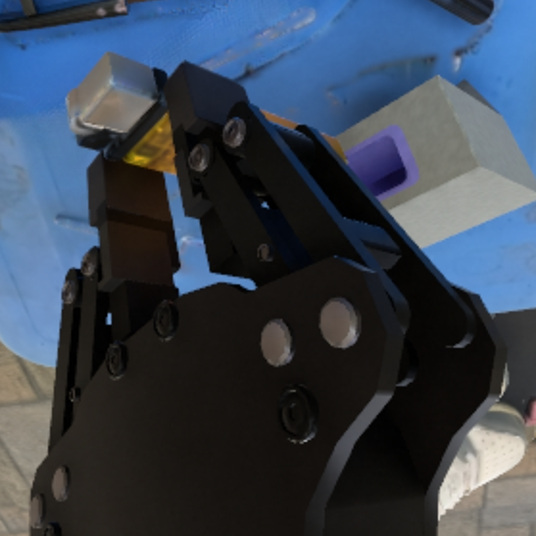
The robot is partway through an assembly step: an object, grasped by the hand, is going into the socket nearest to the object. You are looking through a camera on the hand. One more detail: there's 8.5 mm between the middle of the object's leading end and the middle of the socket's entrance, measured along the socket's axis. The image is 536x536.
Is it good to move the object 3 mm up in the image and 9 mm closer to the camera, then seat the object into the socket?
Not yet. Turn the object 6° clockwise, as seen from its tail end. Then make that move, and push it straight in.
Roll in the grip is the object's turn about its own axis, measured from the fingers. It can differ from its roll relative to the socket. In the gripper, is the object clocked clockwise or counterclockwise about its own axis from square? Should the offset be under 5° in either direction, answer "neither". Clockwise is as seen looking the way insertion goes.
neither
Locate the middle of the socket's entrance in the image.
(359, 176)
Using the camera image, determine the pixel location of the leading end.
(317, 172)
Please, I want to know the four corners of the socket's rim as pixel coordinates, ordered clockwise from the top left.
(316, 174), (390, 131), (409, 179), (330, 219)
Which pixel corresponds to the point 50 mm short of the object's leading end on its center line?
(192, 133)
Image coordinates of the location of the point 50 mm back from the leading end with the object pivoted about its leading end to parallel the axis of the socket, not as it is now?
(195, 134)
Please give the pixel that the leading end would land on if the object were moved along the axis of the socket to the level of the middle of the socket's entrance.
(333, 177)
